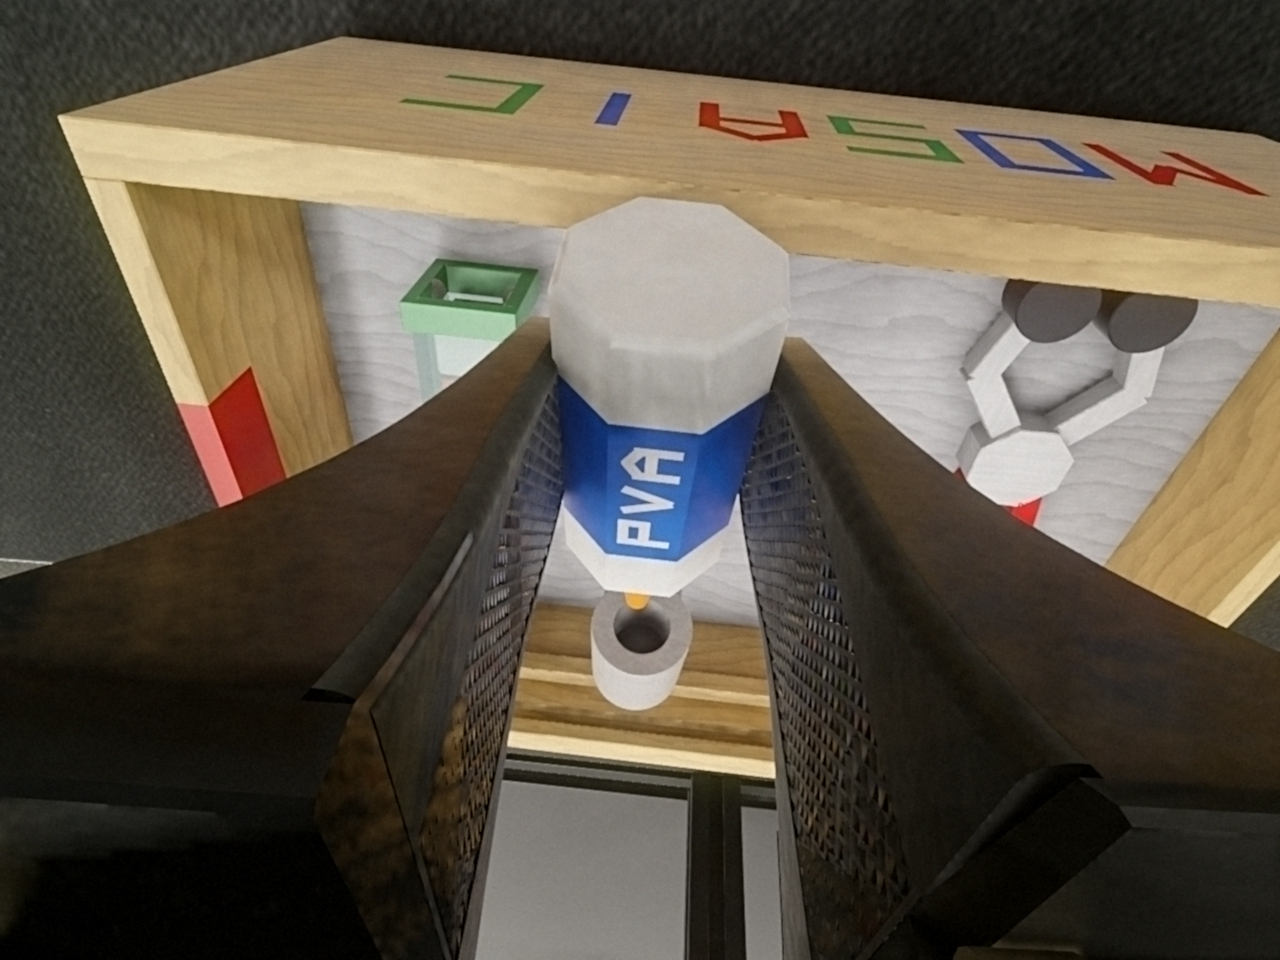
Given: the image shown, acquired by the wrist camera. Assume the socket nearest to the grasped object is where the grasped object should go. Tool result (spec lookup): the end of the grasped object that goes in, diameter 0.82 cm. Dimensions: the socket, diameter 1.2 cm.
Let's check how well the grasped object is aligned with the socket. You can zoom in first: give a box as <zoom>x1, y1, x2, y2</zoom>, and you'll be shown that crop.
<zoom>530, 520, 740, 730</zoom>
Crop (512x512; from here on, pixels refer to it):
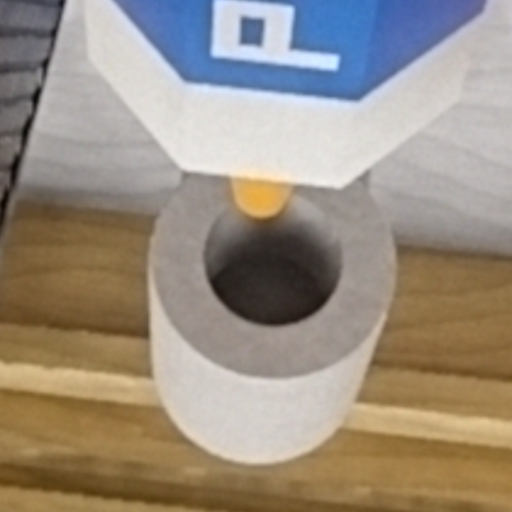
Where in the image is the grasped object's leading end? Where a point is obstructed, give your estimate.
(260, 193)
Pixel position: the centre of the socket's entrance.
(273, 257)
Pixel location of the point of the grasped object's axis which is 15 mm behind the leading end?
(270, 103)
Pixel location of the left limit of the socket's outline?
(203, 247)
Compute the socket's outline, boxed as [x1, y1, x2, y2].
[203, 191, 343, 327]
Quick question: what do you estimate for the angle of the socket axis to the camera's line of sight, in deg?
19°
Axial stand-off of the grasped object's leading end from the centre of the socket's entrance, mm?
11.7 mm
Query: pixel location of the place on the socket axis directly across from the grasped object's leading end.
(280, 208)
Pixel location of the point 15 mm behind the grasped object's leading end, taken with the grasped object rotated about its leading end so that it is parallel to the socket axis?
(270, 117)
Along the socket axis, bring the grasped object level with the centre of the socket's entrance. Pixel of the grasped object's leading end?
(254, 243)
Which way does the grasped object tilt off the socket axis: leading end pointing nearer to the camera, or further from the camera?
Nearer
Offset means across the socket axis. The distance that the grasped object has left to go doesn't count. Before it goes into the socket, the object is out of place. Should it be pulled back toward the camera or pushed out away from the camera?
Pulled back
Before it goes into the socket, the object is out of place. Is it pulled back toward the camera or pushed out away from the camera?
Pushed out
